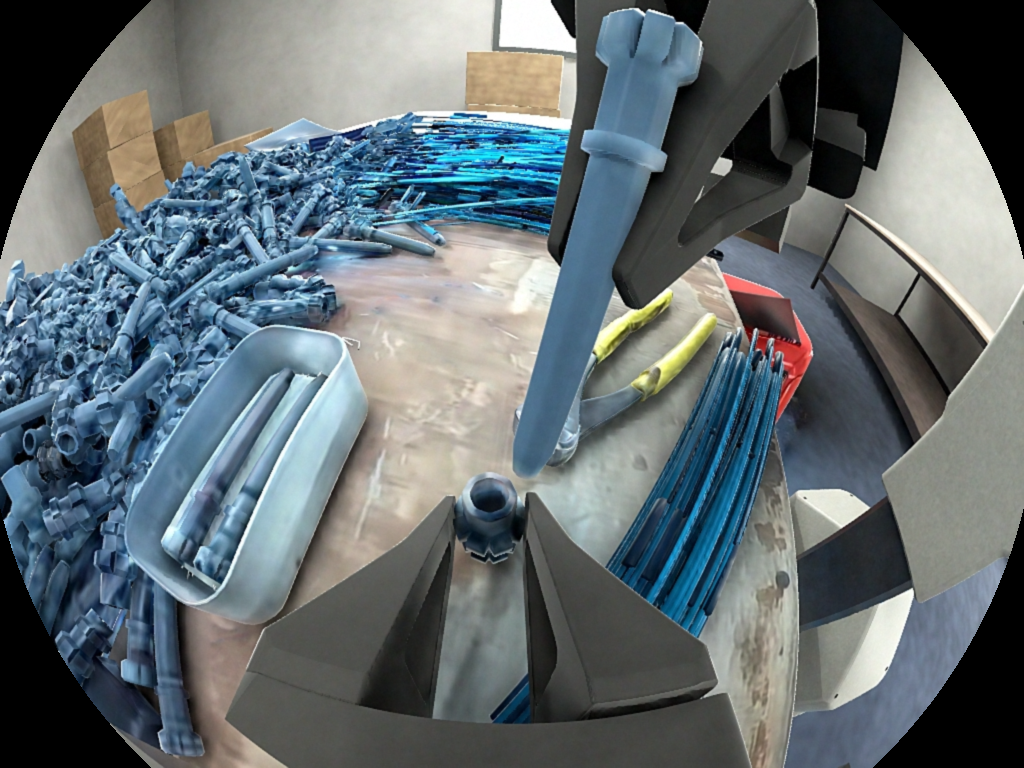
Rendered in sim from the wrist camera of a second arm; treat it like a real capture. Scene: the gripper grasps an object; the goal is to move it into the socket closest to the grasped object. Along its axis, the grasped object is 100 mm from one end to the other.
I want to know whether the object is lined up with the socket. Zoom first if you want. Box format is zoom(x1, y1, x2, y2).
zoom(440, 320, 660, 540)
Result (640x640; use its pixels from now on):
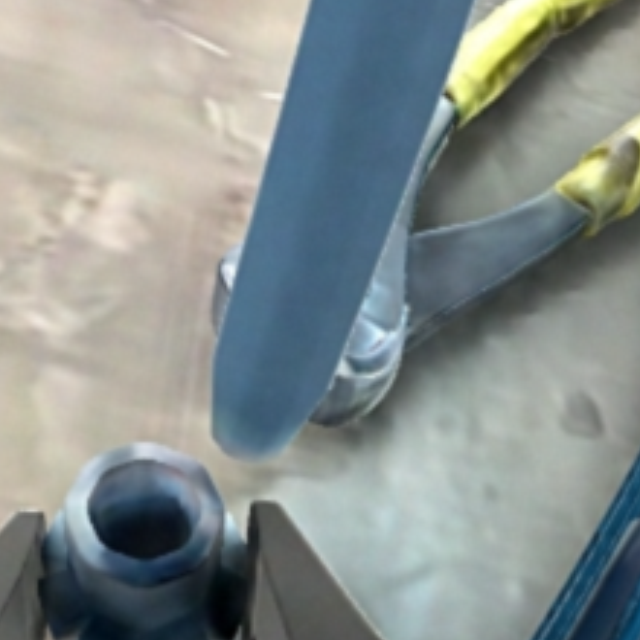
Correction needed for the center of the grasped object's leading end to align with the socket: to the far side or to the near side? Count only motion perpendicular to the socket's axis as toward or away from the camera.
near side
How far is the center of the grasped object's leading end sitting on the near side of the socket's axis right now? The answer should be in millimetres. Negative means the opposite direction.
-4.1
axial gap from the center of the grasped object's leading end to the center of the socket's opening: 8.7 mm
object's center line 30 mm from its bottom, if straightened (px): [289, 206]
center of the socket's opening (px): [144, 508]
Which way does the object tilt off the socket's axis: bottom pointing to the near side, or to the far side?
near side
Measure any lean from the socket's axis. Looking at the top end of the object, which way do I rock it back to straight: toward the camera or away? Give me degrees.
Toward the camera, 14.1°
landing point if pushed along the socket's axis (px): [240, 479]
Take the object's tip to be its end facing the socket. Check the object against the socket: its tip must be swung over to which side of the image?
Right
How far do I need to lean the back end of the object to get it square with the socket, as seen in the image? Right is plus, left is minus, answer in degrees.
-7.3°
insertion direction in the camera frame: [-0.06, 0.68, 0.73]
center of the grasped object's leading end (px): [248, 434]
